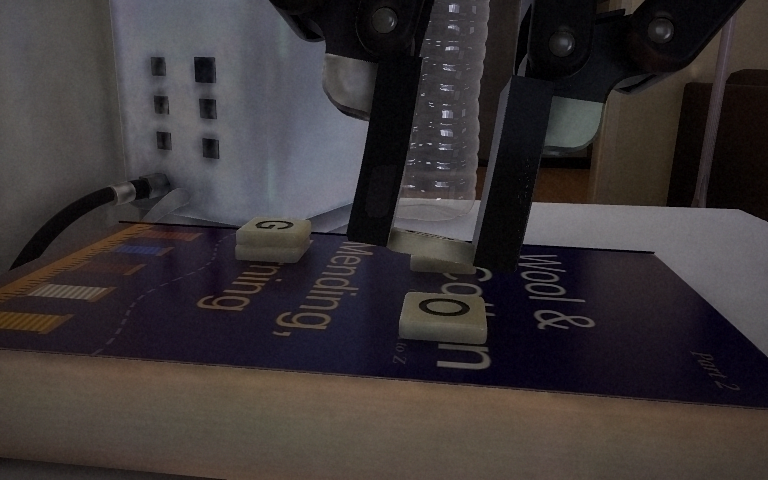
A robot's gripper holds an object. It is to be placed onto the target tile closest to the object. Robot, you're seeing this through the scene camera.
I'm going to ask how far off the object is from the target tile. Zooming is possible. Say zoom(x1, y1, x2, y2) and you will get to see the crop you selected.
zoom(320, 170, 540, 390)
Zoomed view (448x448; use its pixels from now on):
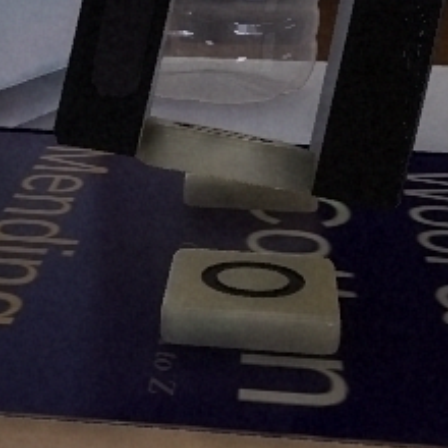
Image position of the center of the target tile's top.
(252, 279)
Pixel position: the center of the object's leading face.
(215, 170)
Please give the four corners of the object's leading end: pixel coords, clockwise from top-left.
(121, 147), (277, 175), (321, 196), (144, 165)
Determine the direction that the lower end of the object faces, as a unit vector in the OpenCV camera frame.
[-0.19, 0.98, 0.06]
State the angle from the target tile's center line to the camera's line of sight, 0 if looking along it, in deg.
68
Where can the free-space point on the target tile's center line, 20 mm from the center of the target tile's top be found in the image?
(262, 107)
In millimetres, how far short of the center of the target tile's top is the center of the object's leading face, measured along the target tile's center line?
12.1 mm
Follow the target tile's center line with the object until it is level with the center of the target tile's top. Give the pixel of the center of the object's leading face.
(210, 272)
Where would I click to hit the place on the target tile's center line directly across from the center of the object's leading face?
(258, 176)
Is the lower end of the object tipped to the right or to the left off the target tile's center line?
left
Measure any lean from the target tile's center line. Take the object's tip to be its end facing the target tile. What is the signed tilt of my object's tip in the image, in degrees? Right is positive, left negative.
-8°
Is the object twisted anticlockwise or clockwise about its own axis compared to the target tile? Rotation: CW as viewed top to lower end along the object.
anticlockwise
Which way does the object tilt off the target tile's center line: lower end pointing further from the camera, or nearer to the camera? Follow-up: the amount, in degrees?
13° nearer
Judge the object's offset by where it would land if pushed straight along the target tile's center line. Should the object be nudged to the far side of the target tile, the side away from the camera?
No
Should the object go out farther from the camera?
No
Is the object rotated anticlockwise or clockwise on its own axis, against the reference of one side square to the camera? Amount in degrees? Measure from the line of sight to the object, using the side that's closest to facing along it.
12° anticlockwise
